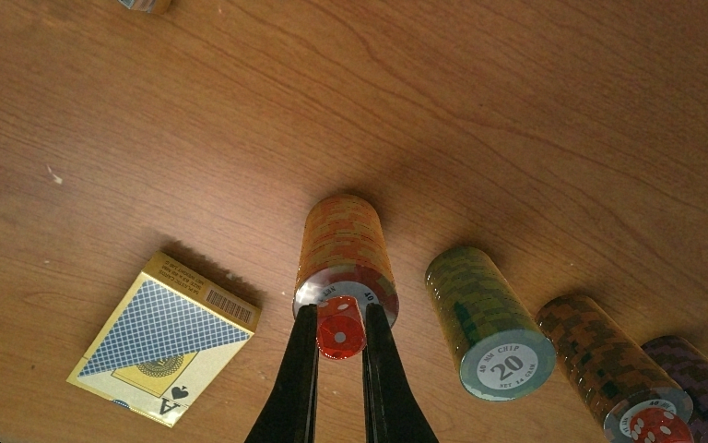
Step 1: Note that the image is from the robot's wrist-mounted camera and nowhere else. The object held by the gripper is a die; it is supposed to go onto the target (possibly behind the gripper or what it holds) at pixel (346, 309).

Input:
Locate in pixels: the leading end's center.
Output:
[339, 316]
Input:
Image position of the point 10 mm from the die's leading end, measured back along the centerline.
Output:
[339, 329]
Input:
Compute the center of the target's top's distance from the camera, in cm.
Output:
14.9 cm
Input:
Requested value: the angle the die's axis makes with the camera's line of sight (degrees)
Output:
24°
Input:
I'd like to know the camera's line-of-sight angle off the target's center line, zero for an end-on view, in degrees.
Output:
38°
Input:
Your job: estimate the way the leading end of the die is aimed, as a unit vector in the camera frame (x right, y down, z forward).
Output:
[-0.05, -0.18, 0.98]
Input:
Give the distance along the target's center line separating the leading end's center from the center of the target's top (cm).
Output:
0.4 cm
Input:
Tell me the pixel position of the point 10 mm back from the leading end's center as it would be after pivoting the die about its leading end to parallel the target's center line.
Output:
[339, 335]
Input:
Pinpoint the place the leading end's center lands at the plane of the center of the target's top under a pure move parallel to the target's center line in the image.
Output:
[339, 309]
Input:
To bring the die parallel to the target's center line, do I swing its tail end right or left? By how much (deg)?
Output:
left, 1°
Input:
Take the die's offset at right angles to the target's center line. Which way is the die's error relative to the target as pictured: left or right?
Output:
Left
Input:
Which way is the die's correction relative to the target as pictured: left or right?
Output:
Right
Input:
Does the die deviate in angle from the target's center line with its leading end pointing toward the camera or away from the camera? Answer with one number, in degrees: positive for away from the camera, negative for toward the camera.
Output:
+15
